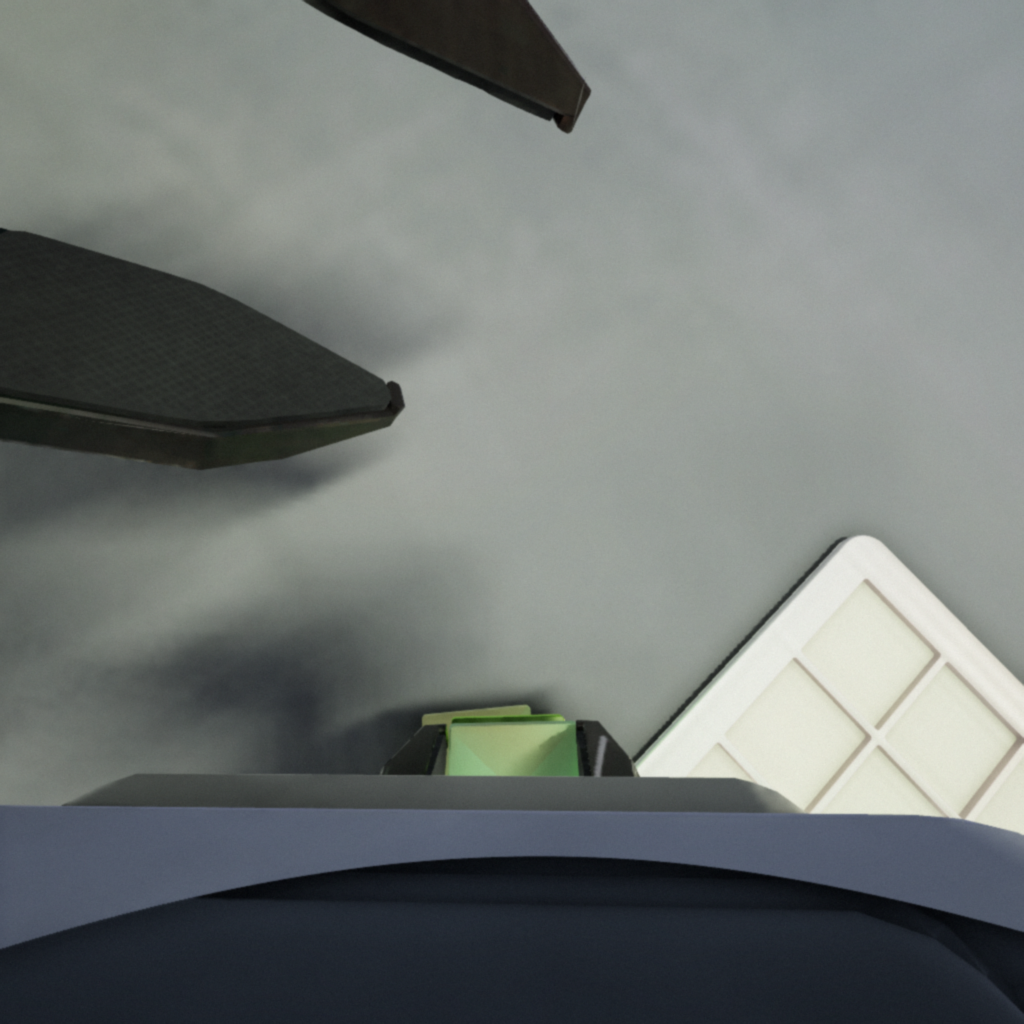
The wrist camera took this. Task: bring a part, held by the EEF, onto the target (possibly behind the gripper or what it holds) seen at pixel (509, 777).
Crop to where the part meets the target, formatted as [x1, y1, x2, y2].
[400, 620, 650, 870]
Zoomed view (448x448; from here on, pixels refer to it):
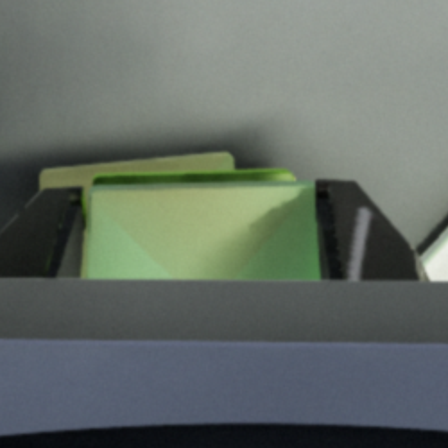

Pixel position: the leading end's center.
(202, 300)

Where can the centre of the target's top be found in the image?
(195, 281)

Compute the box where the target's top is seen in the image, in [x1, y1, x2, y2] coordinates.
[90, 170, 301, 398]

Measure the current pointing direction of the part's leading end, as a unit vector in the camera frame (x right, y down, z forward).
[-0.14, 0.09, 0.99]

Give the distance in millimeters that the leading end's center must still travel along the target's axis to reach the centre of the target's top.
Hard to tell from nearly end-on: roughly 10 to 27 mm. A look from the side would help.

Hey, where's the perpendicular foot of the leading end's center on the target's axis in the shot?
(208, 312)

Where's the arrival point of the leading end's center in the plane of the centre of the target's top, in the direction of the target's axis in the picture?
(189, 270)

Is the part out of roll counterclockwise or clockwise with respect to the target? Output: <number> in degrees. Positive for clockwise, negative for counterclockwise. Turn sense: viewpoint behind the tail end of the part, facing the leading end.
1

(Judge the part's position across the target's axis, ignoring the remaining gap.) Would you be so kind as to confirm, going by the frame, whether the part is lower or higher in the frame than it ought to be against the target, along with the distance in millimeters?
Higher, 1.4 mm

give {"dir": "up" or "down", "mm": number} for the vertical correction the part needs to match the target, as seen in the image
{"dir": "down", "mm": 1.4}

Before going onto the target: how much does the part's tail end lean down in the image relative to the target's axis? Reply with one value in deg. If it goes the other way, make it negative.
6

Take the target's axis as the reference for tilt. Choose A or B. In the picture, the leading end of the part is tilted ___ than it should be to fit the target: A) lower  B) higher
B
